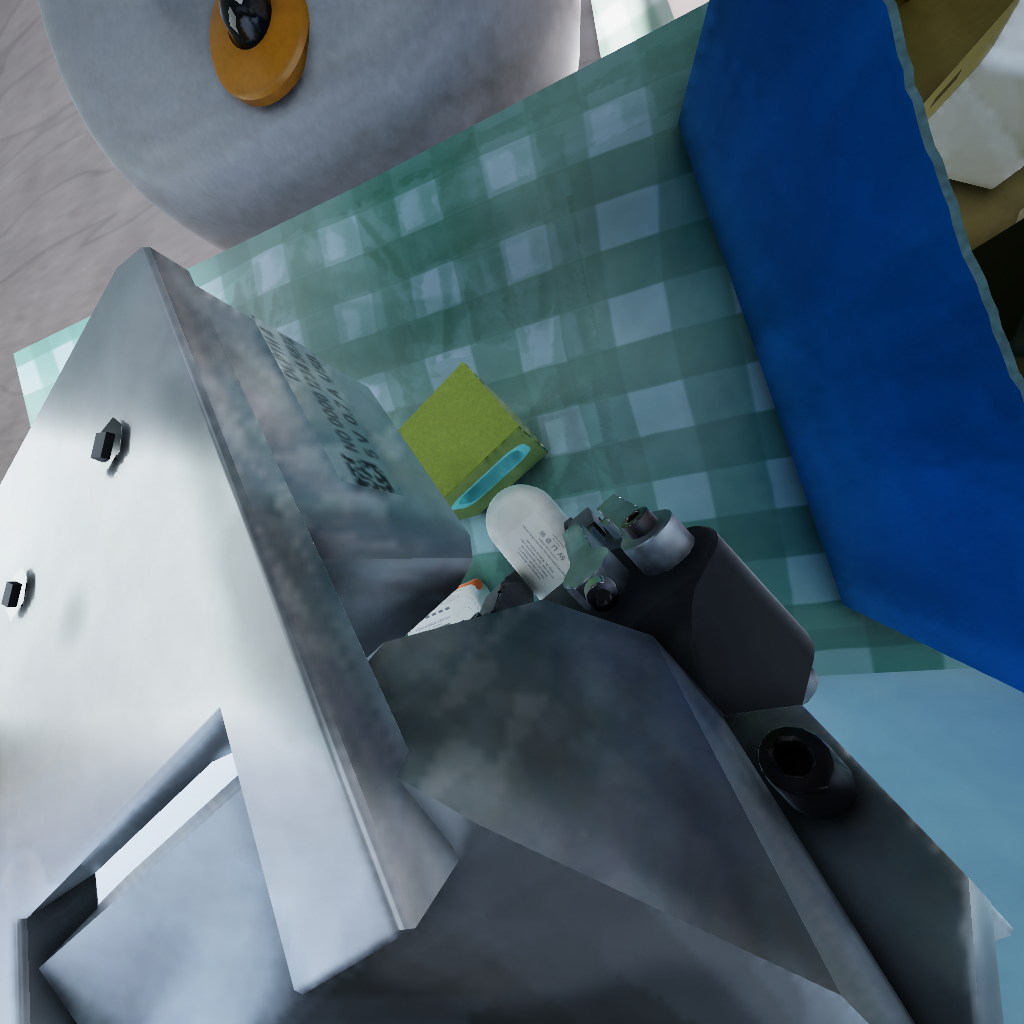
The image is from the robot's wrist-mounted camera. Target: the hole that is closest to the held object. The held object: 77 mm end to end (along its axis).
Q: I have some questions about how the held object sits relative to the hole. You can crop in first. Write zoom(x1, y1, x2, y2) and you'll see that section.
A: zoom(430, 410, 600, 580)
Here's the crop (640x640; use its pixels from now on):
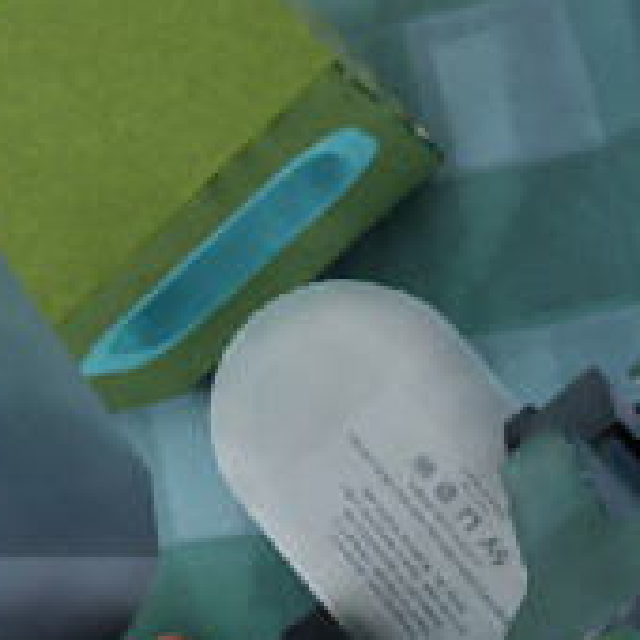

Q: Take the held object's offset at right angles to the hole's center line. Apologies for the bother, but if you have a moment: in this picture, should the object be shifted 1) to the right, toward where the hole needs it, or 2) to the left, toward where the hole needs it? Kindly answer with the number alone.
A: 1

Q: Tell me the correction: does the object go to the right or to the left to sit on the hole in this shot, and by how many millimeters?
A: To the right, 1.7 millimeters

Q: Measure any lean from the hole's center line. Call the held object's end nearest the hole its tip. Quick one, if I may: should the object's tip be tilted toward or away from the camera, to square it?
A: Toward

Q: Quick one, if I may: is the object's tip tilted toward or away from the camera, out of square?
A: Away

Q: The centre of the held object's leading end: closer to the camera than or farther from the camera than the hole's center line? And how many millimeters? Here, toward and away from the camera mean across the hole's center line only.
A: Hard to tell from this view: probably between 5.0 mm closer and 7.0 mm farther. A closer look or another angle would help.
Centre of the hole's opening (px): (234, 257)
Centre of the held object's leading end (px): (268, 316)
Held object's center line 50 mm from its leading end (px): (499, 592)
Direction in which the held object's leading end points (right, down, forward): [-0.63, -0.76, 0.17]
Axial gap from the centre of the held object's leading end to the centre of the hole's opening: 10.0 mm
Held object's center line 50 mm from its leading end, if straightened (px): (498, 590)
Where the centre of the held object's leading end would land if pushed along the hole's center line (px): (223, 263)
